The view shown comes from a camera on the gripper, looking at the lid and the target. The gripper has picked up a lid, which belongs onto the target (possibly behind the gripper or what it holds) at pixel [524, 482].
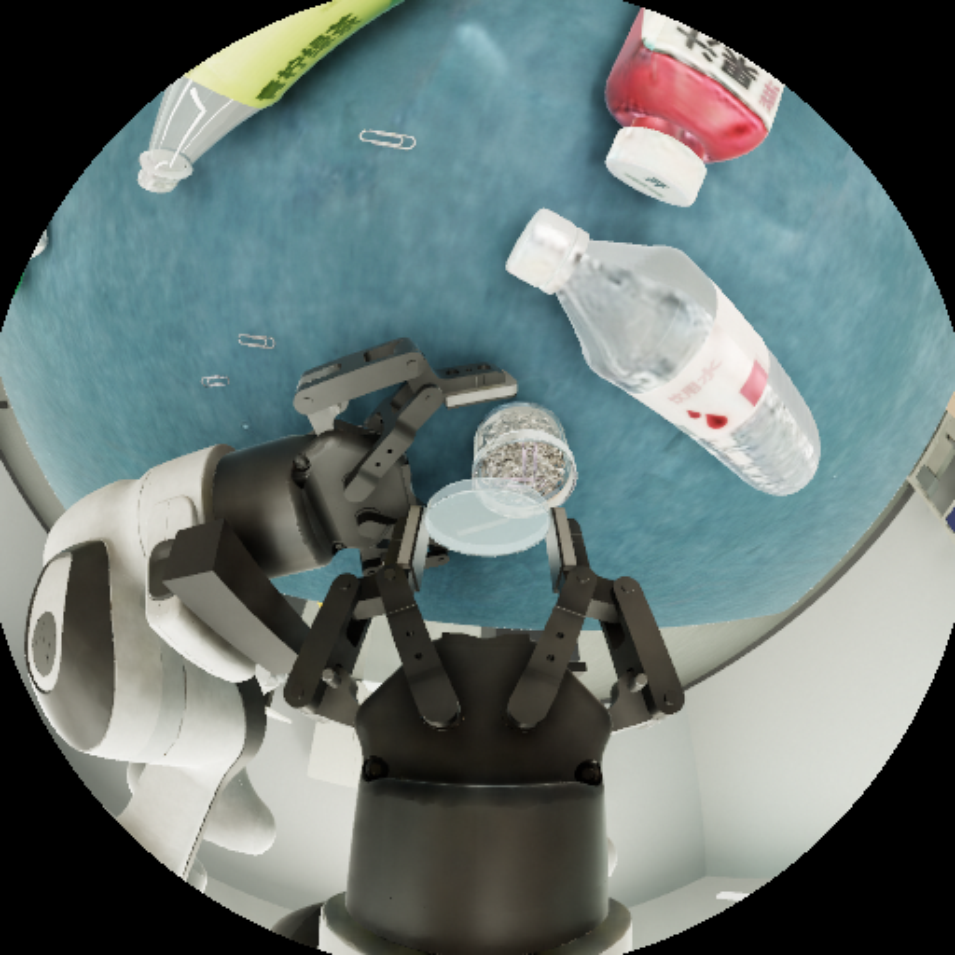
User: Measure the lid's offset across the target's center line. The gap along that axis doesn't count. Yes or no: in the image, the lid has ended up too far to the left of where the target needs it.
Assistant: Yes
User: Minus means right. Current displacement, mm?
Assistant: 20.3 mm
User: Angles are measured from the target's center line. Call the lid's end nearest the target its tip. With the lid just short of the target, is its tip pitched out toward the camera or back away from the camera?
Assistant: Out toward the camera
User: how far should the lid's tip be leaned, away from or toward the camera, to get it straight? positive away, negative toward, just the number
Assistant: +10°
